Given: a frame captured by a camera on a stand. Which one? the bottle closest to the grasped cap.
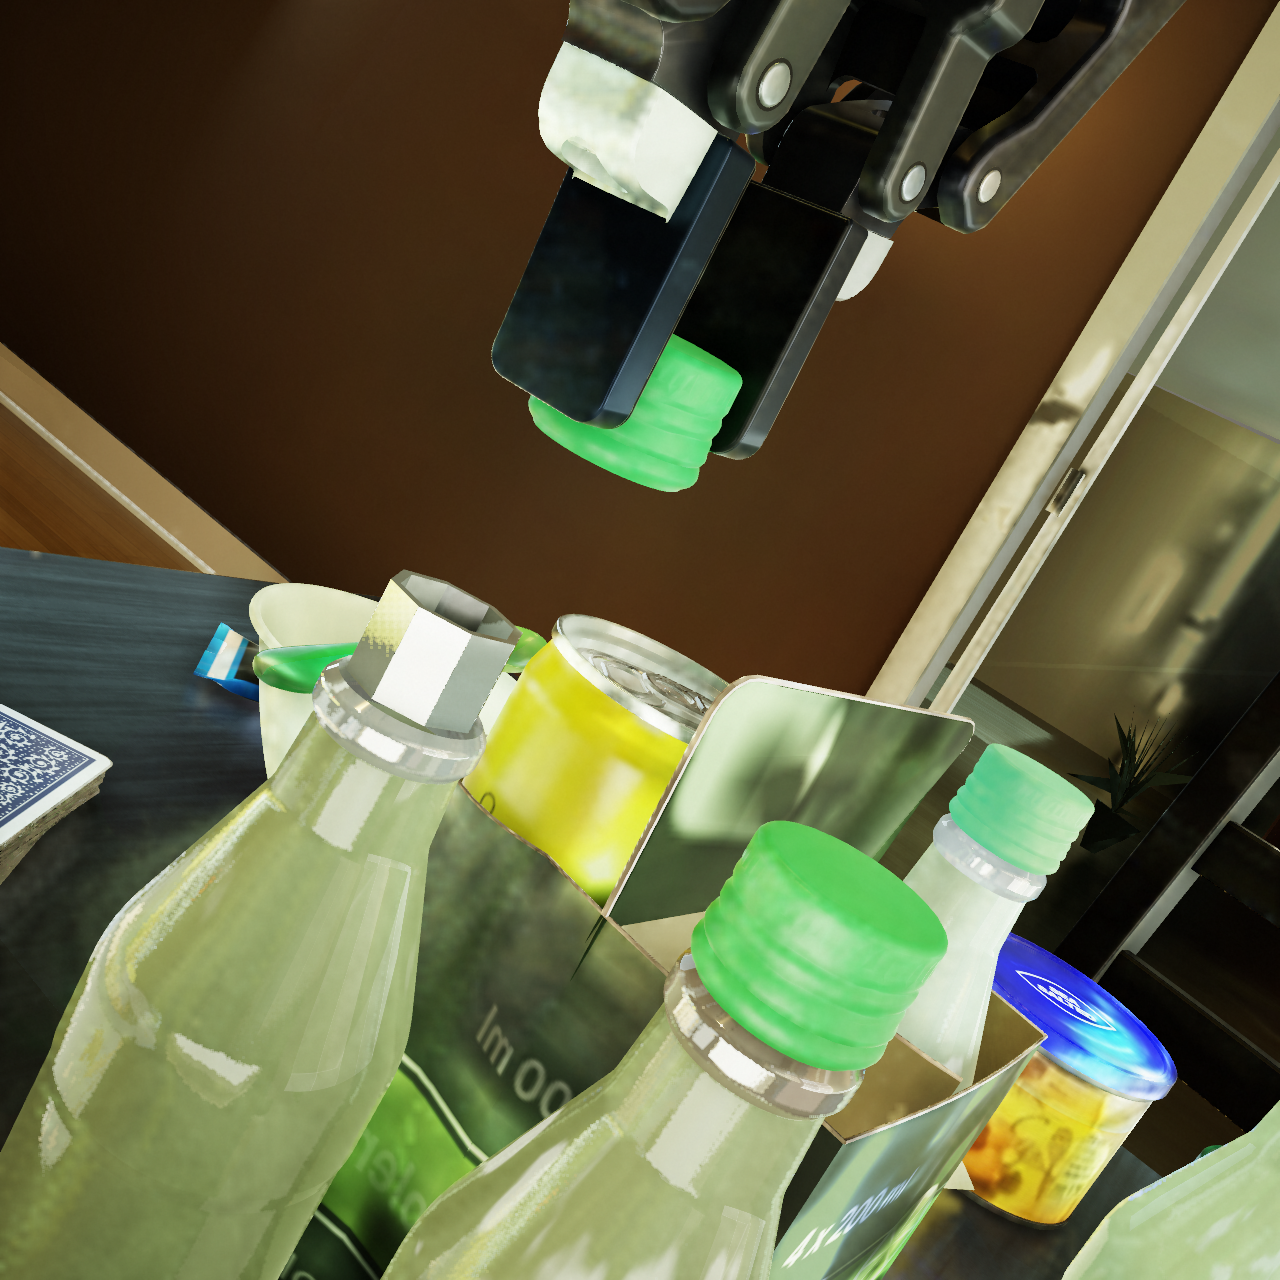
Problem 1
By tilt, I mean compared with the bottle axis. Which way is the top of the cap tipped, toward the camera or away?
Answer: toward
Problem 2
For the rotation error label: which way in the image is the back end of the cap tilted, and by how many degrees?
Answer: Left, 3°
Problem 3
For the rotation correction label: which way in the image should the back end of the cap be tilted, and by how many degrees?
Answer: Right, 3°
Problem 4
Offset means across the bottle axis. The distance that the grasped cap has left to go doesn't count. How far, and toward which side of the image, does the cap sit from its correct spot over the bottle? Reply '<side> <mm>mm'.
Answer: right 8.4mm
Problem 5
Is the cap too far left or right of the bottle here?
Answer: right
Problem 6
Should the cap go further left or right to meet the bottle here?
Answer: left
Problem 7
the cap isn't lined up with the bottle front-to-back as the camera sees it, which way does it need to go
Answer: forward, toward the camera
